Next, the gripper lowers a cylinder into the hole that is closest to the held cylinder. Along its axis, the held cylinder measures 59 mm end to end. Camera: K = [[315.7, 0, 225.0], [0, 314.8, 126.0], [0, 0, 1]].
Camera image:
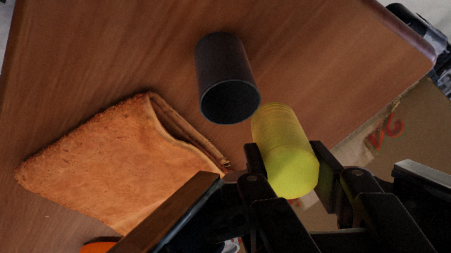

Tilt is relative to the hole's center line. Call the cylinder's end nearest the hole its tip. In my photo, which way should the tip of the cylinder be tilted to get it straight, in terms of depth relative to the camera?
Toward the camera
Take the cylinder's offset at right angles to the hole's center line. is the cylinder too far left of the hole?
no
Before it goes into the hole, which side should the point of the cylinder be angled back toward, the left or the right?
It should be angled back toward the left.
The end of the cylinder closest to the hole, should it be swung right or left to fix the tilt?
It should be swung left.
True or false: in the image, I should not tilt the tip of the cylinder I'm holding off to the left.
False
